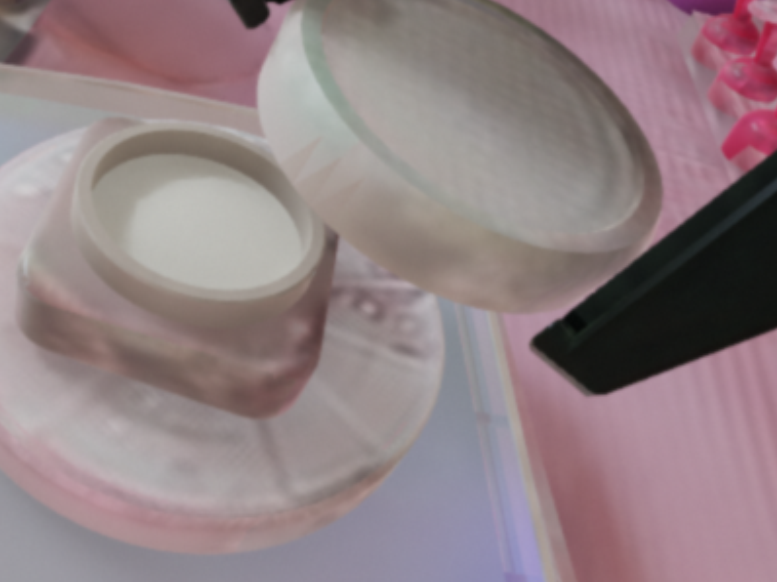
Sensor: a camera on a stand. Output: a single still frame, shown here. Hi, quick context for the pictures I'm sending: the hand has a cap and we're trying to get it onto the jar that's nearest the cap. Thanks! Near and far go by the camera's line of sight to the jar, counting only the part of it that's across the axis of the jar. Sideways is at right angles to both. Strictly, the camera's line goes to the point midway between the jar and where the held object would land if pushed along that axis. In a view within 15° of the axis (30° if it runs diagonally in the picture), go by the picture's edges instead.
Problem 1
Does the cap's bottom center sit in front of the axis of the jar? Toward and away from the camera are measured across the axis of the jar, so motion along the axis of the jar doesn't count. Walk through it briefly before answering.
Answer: Bottom at (435, 153), jar at (201, 202)
Gap along the axis ≈ 17.6 mm
Pushed straight on, it lands at (360, 292)
Its miss has a component of 24.2 px toward the viewer
Scale that way ≈ 7.09 px/mm
Offset = 24.2 / 7.09 = 3.4 mm
Final answer: yes
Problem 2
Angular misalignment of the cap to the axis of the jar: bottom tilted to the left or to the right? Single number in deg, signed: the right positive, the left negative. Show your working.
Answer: Bottom at (435, 153)
10 mm back along its center line: (511, 57)
If it were straight, that would be at (493, 47)
The difference has a component of 20.5 px to the right
At about 14.42 px/mm, that's 20.5 / 14.42 = 1.4 mm
Its rear end leans asin(1.4 / 10) = 8° that way, so its bottom points to the left
Final answer: -8
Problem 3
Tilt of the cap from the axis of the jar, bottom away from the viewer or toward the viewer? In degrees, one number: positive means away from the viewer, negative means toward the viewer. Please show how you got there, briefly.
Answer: Bottom at (435, 153)
10 mm back along its center line: (511, 57)
If it were straight, that would be at (493, 47)
The difference has a component of 1.6 px toward the viewer
At about 6.93 px/mm, that's 1.6 / 6.93 = 0.2 mm
Its rear end leans asin(0.2 / 10) = 1° that way, so its bottom points away from the viewer
Final answer: 1
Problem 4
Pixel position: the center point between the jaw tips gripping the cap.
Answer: (363, 169)
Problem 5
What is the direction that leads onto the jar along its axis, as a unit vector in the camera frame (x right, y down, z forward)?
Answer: [-0.18, 0.66, 0.73]
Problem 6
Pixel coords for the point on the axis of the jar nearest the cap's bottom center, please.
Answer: (243, 56)
